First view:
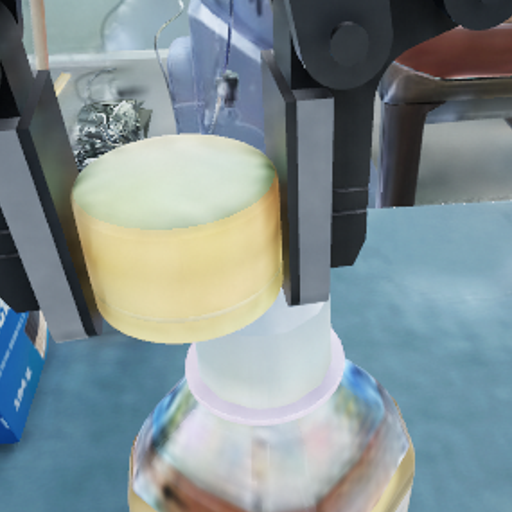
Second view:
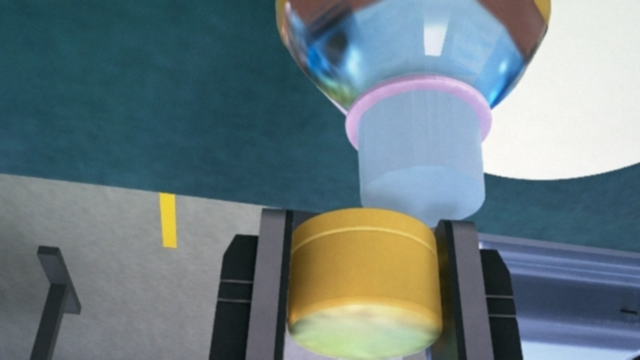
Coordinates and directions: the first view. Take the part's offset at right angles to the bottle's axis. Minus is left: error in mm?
-12 mm
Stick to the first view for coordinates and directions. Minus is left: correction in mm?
12 mm
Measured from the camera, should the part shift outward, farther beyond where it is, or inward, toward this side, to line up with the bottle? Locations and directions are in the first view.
Outward
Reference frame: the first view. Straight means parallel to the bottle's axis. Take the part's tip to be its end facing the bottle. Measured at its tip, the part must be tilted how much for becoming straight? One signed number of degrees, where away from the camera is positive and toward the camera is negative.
+2°
